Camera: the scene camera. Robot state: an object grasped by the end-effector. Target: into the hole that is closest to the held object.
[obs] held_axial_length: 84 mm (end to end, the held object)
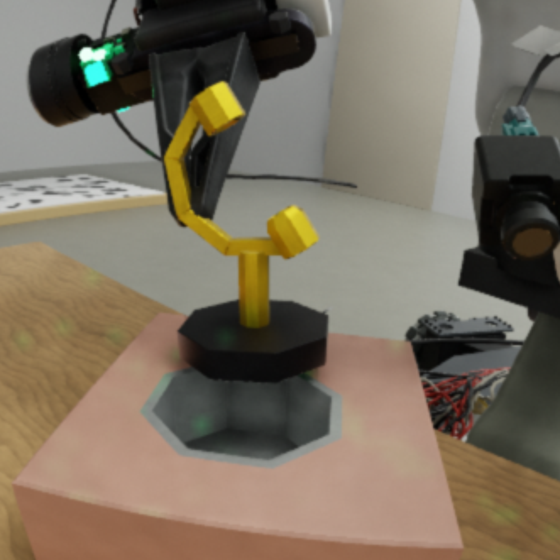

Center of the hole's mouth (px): (244, 404)
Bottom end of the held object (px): (255, 351)
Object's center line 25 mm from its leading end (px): (254, 276)
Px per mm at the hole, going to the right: 3.6
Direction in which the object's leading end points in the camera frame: [-0.04, 0.94, 0.34]
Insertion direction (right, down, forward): [-0.12, 0.93, 0.34]
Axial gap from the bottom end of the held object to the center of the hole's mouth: 2 mm
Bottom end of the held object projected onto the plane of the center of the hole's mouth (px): (255, 356)
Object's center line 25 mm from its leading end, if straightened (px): (260, 277)

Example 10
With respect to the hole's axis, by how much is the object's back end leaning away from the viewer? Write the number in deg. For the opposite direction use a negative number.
1.4

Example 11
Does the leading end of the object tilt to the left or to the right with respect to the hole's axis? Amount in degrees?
4.6° right

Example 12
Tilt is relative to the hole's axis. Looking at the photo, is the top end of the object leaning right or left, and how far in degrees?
Left, 4.6°

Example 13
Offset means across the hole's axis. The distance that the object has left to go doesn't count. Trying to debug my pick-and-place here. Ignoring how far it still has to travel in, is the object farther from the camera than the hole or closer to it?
Farther

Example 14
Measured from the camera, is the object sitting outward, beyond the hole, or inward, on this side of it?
Outward
